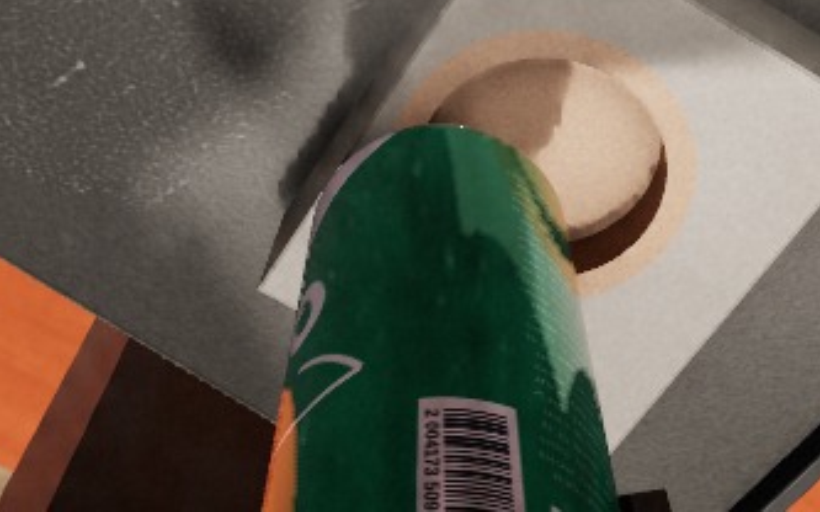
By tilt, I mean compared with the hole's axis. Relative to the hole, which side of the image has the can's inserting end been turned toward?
Left
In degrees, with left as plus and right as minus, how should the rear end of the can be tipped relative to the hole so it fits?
+4°
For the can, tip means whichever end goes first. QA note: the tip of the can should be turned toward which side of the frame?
Right
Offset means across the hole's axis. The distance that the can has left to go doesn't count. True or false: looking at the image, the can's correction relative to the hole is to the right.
True
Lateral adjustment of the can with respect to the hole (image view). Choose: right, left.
Right
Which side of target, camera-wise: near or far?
Far.
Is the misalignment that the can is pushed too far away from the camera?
Yes
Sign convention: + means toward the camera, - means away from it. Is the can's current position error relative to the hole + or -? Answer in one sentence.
The error is -.
